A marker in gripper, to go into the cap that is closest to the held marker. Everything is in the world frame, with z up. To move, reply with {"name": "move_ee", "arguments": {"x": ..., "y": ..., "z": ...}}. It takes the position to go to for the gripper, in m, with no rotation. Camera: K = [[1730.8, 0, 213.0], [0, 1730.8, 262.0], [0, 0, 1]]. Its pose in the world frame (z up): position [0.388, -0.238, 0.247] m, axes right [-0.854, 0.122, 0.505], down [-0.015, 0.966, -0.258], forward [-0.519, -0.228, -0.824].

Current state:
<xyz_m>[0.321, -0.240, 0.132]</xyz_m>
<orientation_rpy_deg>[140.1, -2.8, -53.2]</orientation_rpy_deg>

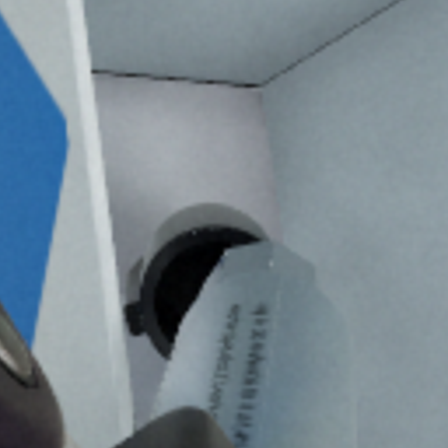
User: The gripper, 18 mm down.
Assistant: {"name": "move_ee", "arguments": {"x": 0.321, "y": -0.240, "z": 0.114}}
